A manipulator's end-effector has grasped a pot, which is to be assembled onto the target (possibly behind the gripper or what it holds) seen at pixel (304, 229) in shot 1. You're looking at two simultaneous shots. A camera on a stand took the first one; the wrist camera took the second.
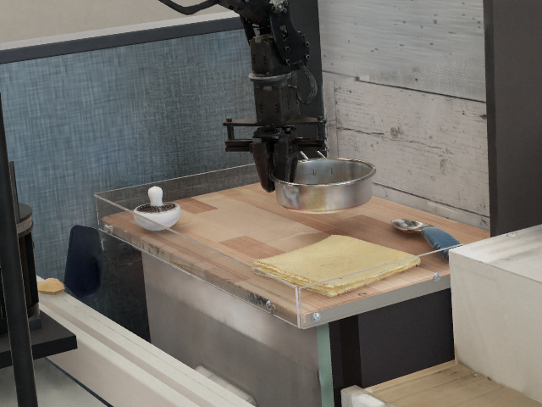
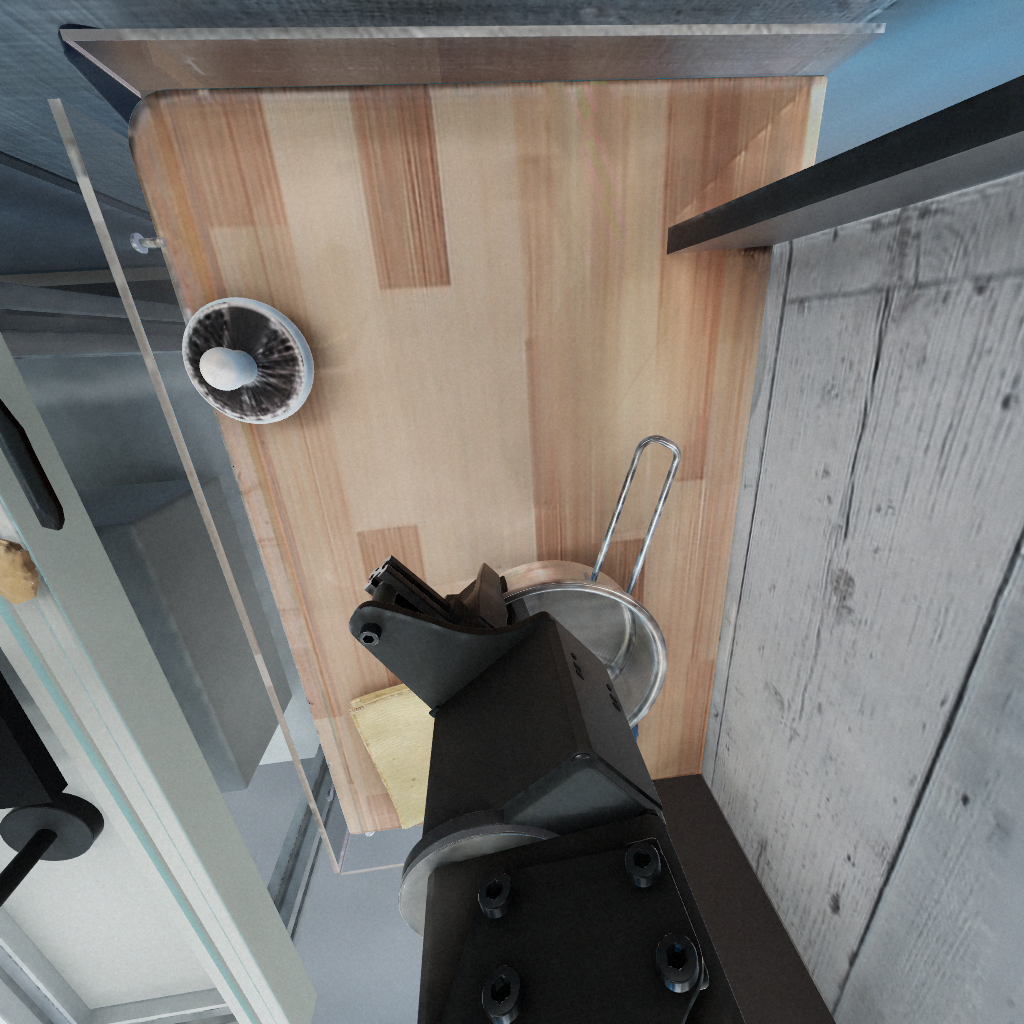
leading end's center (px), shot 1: [324, 201]
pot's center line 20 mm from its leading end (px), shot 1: [323, 180]
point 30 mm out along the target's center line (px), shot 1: [302, 198]
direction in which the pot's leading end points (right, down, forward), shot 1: [0.06, 0.96, 0.28]
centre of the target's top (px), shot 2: [521, 557]
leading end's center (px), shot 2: [545, 636]
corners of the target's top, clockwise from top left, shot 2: [109, 89], [831, 67], [720, 782], [345, 836]
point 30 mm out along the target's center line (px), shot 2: [529, 586]
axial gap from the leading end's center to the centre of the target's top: 31.8 mm
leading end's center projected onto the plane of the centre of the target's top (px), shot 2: [535, 601]
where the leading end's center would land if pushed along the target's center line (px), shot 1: [326, 234]

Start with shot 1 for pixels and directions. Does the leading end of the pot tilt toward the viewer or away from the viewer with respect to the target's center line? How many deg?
away, 1°

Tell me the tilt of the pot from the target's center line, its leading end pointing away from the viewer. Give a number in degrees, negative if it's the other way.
1

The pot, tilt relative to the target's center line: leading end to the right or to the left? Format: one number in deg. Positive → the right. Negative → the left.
-1

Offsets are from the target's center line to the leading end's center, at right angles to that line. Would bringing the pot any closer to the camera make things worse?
Yes
